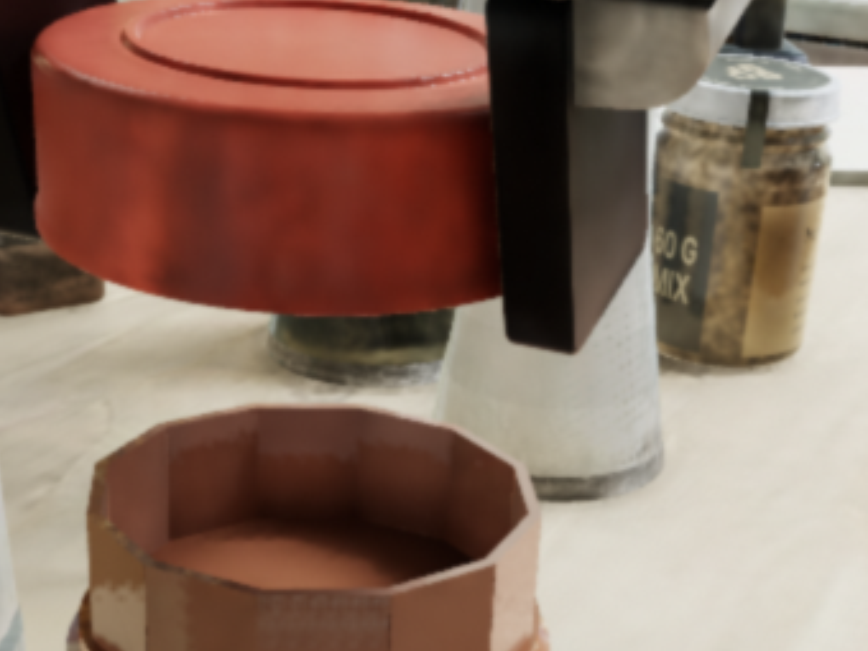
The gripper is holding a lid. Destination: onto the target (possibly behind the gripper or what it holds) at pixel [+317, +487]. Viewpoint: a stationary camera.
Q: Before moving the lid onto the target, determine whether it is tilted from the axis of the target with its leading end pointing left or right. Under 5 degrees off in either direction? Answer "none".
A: none

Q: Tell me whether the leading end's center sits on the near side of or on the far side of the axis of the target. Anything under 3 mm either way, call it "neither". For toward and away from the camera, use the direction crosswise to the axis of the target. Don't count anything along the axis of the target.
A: Far side

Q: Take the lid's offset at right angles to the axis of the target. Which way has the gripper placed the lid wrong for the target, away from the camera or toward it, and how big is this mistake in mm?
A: Away from the camera, 5.4 mm.

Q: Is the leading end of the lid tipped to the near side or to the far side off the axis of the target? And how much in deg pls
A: Far side, 1 degree
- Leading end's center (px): (310, 224)
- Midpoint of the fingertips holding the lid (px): (317, 270)
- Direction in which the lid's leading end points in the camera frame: [-0.07, 0.88, 0.46]

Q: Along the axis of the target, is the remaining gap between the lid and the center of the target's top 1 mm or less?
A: No
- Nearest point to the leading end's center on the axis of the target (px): (321, 240)
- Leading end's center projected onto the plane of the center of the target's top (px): (307, 467)
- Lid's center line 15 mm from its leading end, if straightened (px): (312, 80)
